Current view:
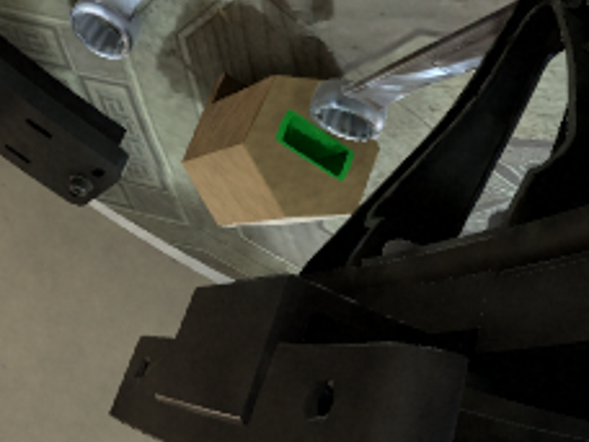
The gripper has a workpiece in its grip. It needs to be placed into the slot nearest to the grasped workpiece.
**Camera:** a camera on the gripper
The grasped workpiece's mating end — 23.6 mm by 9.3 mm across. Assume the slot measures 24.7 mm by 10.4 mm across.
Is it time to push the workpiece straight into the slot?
No. Tilt the workpiece's rear end 3° away from the camera, pivoting on its leading end. Turn it 4° clockwise, as seen from its rear end. Move the workpiece 7.5 mm down in the image and 0.7 mm towards the camera. Then slide it straight in.
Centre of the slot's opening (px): (316, 146)
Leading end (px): (329, 118)
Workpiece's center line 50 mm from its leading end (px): (424, 78)
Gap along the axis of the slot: 11.0 mm
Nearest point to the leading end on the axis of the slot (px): (334, 140)
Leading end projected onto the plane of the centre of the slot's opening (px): (310, 124)
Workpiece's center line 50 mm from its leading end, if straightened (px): (433, 81)
